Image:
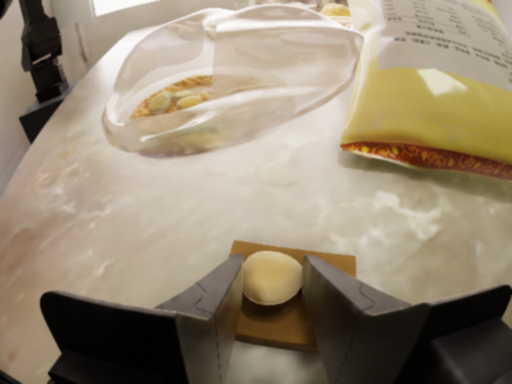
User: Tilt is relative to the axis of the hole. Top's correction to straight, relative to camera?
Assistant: 10° toward the camera.
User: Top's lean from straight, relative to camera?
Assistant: 10° away from the camera.
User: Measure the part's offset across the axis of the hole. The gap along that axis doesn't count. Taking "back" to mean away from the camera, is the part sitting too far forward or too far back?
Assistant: too far back
